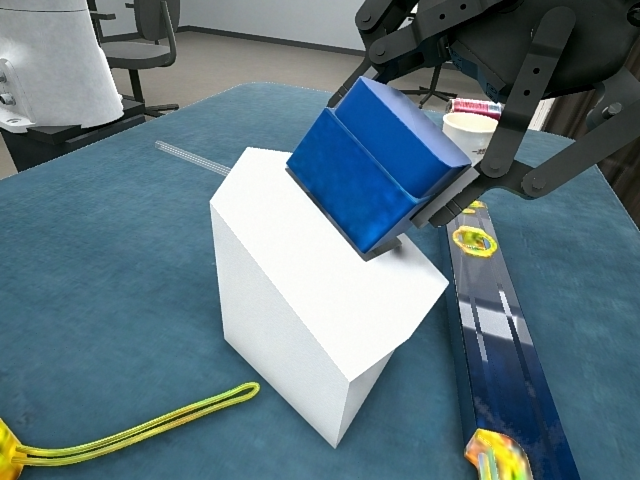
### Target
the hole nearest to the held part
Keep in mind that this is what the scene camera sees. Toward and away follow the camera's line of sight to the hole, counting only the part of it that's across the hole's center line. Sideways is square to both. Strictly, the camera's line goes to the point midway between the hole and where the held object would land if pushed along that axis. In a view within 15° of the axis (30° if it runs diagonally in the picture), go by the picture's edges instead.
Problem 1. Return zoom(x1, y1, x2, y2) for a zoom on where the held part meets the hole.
zoom(230, 30, 510, 310)
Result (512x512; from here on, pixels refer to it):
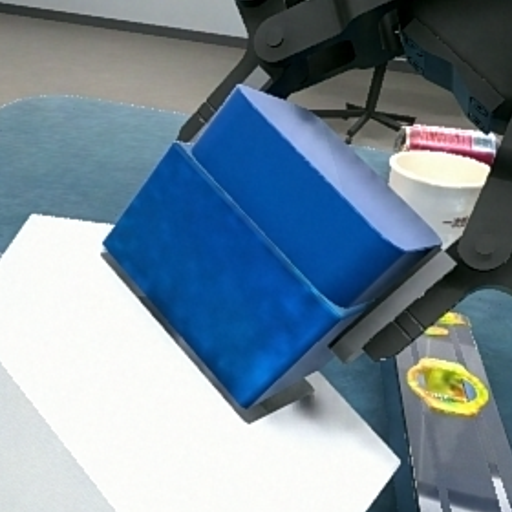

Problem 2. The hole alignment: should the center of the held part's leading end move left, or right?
Right

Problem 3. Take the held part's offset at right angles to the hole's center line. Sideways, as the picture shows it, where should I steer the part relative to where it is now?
Further right
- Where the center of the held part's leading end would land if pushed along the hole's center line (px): [213, 319]
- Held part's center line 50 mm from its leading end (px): [337, 182]

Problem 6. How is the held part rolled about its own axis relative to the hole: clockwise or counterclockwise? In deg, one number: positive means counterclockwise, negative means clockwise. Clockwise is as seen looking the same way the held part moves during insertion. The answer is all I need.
1
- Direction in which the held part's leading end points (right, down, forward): [-0.57, 0.63, 0.53]
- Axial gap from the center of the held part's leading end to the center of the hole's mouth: 4.3 mm

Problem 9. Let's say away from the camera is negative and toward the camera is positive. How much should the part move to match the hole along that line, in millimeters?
+3.3 mm

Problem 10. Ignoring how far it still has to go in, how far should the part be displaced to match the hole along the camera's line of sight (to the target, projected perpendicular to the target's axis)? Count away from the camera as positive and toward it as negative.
-3.3 mm
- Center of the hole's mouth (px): [217, 328]

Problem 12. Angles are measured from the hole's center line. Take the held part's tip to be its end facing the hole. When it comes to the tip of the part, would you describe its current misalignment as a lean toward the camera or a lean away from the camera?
Away

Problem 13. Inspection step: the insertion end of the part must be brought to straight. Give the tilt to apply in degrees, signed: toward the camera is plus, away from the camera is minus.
6°

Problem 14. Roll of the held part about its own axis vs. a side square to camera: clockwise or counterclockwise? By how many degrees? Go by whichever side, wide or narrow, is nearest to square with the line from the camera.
Clockwise, 15°

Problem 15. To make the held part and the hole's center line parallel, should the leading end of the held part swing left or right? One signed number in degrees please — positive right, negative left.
-1
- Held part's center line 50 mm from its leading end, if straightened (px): [340, 182]
